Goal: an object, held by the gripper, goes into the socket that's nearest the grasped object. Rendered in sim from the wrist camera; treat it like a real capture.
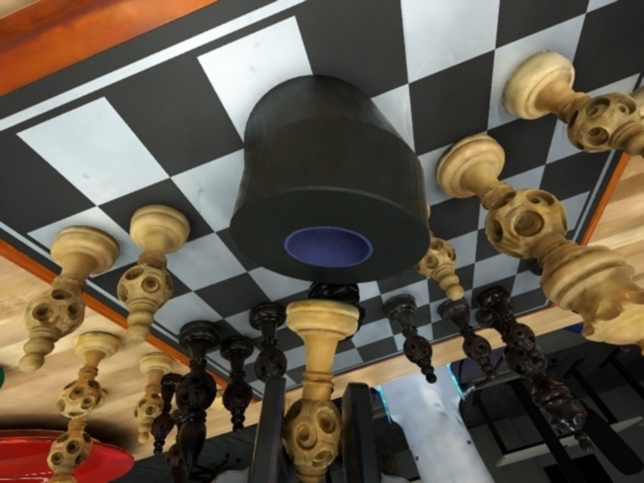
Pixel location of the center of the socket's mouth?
[328, 249]
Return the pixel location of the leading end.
[323, 307]
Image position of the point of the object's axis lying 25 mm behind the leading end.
[318, 374]
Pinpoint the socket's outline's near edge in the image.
[329, 228]
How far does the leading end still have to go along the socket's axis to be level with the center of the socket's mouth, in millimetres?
17 mm
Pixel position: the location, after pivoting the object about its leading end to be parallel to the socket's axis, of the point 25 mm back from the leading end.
[317, 374]
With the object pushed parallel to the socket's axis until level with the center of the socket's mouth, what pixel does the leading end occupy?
[326, 268]
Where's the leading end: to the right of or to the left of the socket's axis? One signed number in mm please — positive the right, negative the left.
0
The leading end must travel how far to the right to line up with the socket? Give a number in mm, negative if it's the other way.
0
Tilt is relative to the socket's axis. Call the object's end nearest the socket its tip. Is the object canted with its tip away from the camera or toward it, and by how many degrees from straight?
Tip toward the camera, 3°
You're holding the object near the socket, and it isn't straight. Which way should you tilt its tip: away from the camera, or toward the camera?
away
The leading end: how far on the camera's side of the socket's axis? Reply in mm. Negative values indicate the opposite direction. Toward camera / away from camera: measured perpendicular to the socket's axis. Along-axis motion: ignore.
-18
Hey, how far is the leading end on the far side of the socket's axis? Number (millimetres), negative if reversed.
18
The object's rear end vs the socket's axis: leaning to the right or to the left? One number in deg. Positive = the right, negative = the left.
1
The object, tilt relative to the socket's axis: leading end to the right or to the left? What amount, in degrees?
1 degree left
